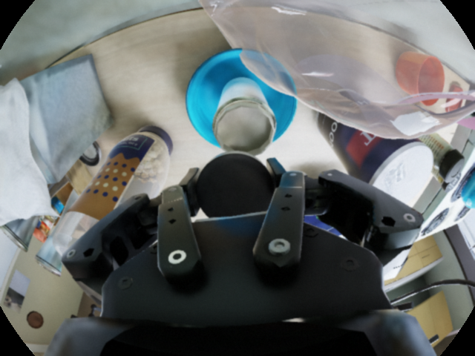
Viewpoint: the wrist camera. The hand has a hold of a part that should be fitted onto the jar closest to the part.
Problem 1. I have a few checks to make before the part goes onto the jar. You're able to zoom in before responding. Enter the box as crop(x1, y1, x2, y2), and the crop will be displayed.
crop(140, 70, 320, 250)
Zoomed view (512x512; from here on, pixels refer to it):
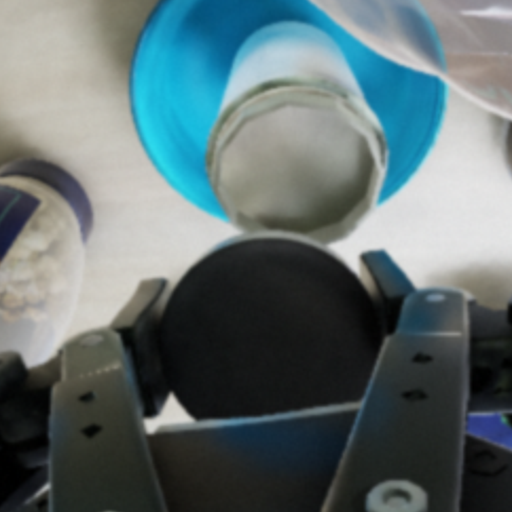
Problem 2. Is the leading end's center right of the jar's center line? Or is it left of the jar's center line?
left
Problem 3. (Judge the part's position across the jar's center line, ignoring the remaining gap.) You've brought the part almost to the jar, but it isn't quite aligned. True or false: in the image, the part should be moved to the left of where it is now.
False
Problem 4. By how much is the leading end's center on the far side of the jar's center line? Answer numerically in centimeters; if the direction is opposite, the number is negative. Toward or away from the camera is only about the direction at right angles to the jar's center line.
2.57
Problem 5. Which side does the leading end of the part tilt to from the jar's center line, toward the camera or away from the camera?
away
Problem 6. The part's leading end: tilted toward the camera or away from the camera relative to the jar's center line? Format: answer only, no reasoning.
away
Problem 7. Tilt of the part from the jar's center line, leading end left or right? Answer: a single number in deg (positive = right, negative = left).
-1
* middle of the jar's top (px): [298, 181]
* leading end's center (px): [270, 333]
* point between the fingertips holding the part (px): [267, 294]
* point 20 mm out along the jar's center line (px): [301, 222]
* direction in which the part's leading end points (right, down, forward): [0.00, -0.26, 0.97]
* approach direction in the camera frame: [0.00, -0.66, 0.75]
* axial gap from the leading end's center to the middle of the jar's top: 2.87 cm
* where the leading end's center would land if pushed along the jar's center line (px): [271, 263]
